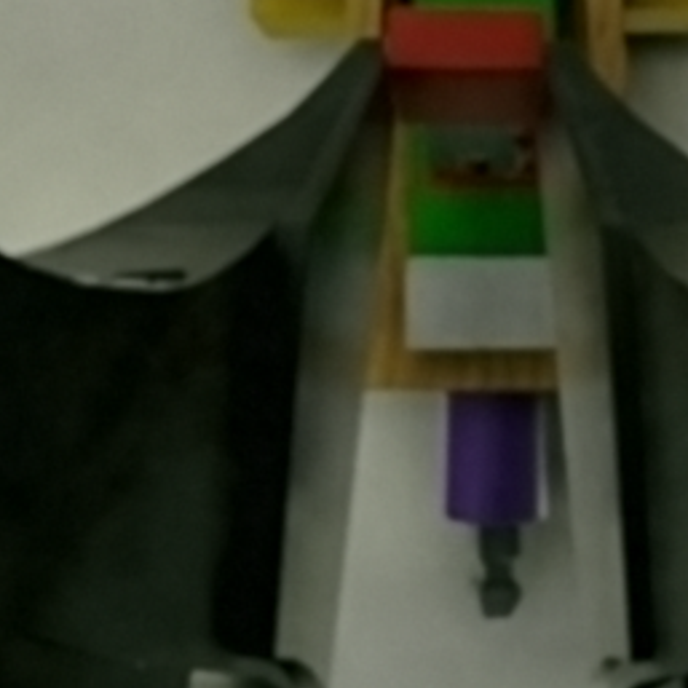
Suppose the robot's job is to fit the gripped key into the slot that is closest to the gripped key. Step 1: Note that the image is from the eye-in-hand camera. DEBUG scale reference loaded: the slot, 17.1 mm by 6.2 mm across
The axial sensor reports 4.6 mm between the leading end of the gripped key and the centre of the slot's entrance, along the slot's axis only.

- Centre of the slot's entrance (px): (485, 158)
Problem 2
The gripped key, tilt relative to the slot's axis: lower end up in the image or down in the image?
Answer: Down
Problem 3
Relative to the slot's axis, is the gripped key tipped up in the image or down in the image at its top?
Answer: Up
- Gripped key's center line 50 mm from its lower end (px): (466, 43)
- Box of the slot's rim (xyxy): [438, 140, 533, 177]
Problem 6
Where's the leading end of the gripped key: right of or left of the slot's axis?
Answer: Left
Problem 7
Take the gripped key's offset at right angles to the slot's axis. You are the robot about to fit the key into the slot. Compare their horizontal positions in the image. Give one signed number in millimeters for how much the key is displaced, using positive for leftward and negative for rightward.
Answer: +2.1 mm
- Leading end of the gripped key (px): (473, 166)
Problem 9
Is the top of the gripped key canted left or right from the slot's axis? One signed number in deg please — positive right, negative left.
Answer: 1
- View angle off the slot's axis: 10 deg
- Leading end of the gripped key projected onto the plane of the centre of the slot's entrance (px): (474, 170)
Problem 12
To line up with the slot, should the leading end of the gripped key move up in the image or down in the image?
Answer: Up
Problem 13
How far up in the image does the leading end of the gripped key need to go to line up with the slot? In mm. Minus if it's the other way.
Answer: 2.2
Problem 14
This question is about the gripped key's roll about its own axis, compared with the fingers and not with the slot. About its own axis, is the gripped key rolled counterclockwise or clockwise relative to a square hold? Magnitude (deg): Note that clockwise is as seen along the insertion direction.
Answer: 0 deg
